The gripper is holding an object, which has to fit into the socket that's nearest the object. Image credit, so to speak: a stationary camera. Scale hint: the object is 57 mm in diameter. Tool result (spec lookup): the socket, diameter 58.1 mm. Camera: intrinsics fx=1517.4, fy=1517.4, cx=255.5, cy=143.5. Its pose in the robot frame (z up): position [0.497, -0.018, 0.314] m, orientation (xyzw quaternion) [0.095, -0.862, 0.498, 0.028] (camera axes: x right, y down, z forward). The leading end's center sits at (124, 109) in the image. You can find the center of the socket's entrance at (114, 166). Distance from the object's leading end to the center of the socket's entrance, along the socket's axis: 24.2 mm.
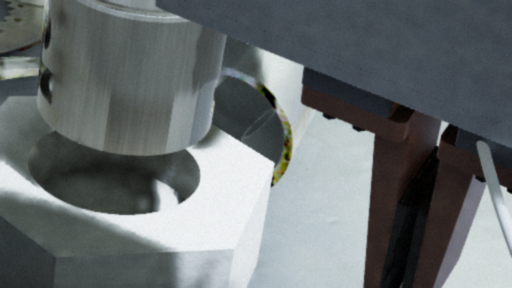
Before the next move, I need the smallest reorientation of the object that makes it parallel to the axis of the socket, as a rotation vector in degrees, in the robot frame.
[0, 1, 0]

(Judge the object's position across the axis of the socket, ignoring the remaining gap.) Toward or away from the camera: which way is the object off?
Toward the camera

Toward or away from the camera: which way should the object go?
Away from the camera

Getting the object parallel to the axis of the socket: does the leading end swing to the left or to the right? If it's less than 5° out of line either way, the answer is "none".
none

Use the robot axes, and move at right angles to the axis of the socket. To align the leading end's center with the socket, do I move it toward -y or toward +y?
-y
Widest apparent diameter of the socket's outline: 173 px
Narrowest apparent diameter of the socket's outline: 91 px
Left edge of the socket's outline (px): (28, 156)
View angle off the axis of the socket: 58.2°
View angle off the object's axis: 60.2°
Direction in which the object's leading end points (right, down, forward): [-0.17, 0.85, 0.50]
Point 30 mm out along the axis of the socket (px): (123, 88)
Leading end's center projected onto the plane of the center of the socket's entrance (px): (117, 171)
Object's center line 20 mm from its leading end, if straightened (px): (131, 55)
